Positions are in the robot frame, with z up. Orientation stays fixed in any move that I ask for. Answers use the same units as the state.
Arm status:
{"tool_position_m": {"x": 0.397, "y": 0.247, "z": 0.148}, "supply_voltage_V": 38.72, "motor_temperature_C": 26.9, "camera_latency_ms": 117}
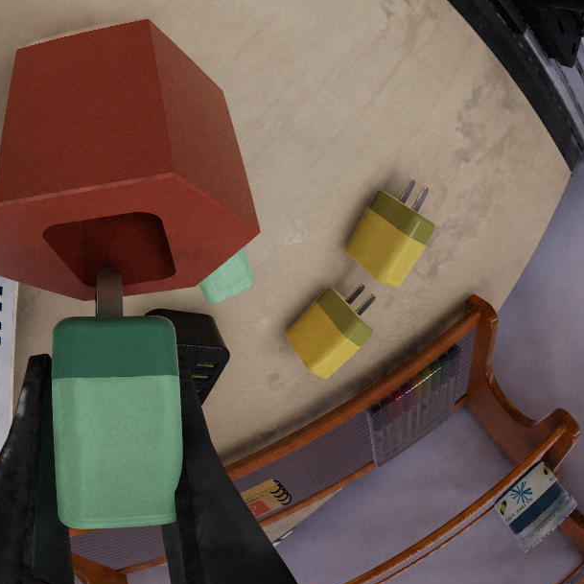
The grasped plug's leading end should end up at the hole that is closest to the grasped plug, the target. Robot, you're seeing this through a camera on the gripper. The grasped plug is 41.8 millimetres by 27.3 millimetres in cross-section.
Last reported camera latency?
117 ms
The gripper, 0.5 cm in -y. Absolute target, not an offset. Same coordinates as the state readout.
{"x": 0.397, "y": 0.242, "z": 0.148}
